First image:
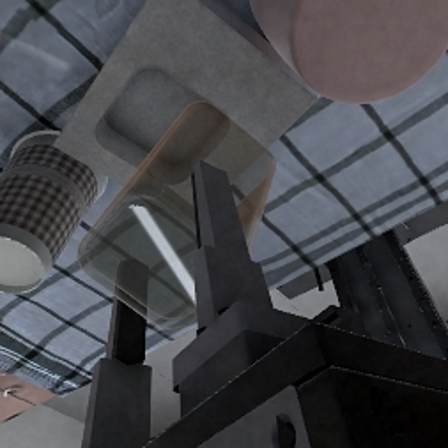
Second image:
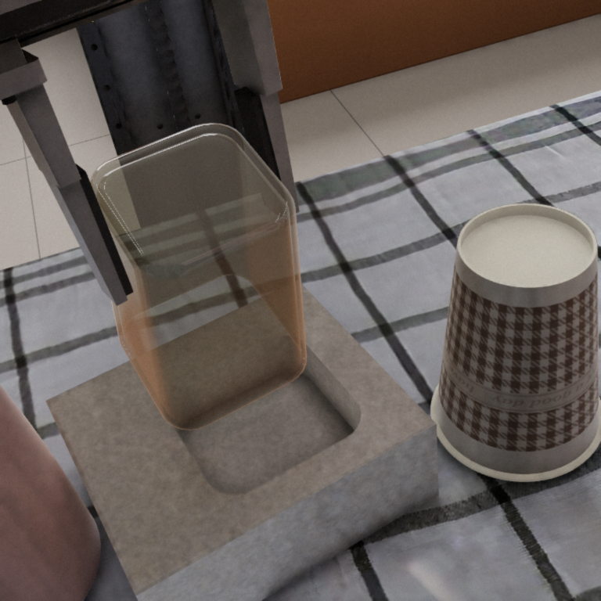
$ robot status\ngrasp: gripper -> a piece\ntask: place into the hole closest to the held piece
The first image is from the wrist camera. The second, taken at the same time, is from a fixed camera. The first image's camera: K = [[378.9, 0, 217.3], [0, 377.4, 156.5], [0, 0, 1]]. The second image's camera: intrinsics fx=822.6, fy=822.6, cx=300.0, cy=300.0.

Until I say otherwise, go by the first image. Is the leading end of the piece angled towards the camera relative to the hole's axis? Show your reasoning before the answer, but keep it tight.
If it were straight, the piece would be seen about 34° from end-on
It's seen about 29° from end-on
Its rear end leans 34 - 29 = 5° towards the camera, so its leading end points away from the camera
So: no
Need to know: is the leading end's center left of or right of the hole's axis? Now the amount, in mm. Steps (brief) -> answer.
Leading end at [209, 164], hole at [161, 130]
Gap along the axis ≈ 9.5 mm
Pushed straight in, it lands at [209, 156]
Its miss has a component of 51.0 px right
Scale that way ≈ 1.65 px/mm
Offset = 51.0 / 1.65 = 30.9 mm
So: right, 30.9 mm
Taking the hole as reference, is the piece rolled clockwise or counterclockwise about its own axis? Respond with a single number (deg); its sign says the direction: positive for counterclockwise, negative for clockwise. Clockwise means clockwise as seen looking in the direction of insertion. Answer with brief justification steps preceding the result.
Across its leading end, its midline runs from [167, 131] to [249, 197]
Matched to the hole, that would run from [167, 130] to [249, 198]
So it's rolled about 1° counterclockwise
So: 1
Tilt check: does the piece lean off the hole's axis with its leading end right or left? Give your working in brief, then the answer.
Leading end at [209, 164]
50 mm back along its center line: [185, 209]
If it were straight, that would be at [206, 221]
The difference has a component of 22.5 px left
At about 2.06 px/mm, that's 22.5 / 2.06 = 10.9 mm
Its rear end leans asin(10.9 / 50) = 13° that way, so its leading end points right
So: right
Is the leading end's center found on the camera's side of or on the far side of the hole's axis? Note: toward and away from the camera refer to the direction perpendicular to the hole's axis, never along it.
far side
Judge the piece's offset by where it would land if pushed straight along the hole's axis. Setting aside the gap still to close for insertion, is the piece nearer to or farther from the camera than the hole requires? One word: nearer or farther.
farther
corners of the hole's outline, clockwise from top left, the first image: [144, 54], [238, 122], [175, 191], [86, 138]
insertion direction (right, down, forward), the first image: [0.01, -0.54, 0.84]
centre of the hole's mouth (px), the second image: [259, 407]
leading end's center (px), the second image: [212, 346]
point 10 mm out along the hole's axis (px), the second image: [255, 390]
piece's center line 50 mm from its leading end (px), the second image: [201, 270]
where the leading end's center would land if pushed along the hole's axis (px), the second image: [216, 362]
